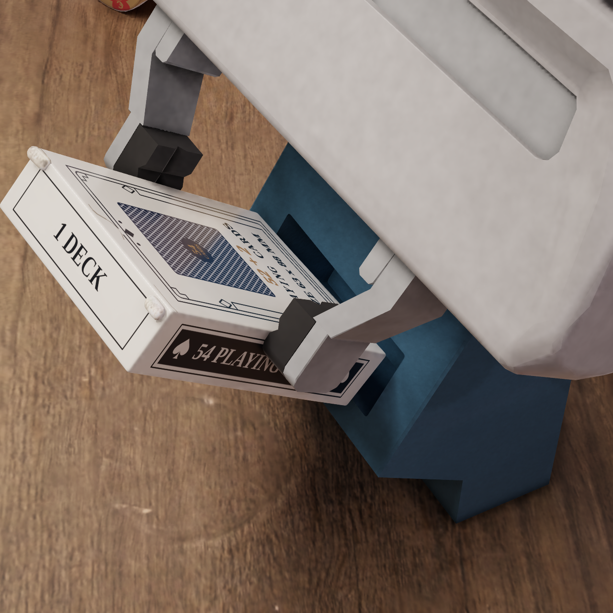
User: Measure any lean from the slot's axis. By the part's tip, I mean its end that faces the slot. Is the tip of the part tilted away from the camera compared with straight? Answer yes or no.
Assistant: yes
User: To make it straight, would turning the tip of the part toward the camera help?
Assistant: Yes
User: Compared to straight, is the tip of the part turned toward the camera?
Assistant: No
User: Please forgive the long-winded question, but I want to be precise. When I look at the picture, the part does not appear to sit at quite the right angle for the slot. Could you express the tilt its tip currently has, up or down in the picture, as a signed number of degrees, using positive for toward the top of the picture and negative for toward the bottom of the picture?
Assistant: -3°
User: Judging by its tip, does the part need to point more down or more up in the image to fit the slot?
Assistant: up
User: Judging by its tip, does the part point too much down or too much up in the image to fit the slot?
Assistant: down
